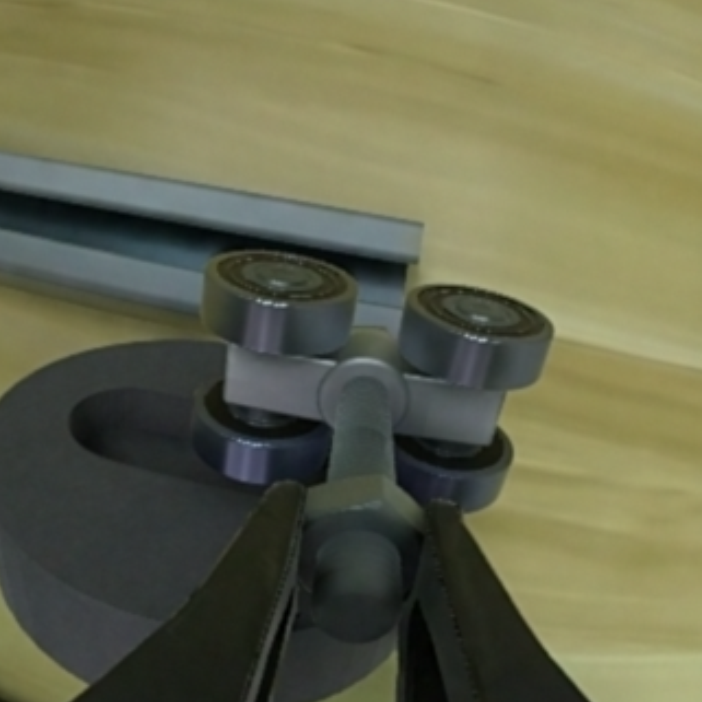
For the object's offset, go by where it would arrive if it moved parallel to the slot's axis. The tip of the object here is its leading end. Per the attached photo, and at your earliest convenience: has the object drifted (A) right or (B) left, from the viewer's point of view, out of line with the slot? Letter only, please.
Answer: A
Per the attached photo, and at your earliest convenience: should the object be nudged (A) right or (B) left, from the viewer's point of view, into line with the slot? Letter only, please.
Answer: B
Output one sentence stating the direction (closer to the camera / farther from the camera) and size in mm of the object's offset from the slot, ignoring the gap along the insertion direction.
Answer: The object is 4.2 mm closer to the camera.
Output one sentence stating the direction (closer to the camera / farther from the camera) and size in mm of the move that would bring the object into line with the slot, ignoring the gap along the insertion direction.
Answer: Move it 4.2 mm farther from the camera.
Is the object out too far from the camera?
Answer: No
